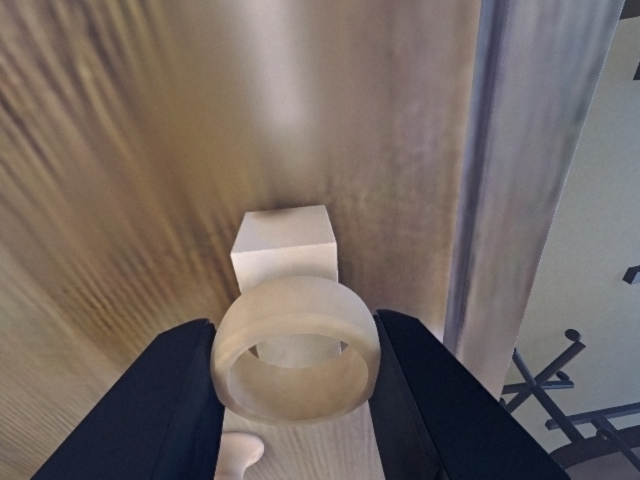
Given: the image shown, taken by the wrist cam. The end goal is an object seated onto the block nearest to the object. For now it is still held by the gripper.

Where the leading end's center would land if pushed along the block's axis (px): [297, 306]
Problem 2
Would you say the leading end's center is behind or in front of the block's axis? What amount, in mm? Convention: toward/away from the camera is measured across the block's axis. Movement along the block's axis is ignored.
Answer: In front, 8.0 mm
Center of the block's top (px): [295, 324]
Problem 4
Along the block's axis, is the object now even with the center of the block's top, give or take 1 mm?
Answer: No
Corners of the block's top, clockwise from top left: [229, 253], [338, 242], [342, 374], [264, 384]
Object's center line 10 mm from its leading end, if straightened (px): [299, 362]
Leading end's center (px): [298, 331]
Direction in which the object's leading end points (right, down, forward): [-0.08, -0.49, 0.87]
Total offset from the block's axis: 8.0 mm
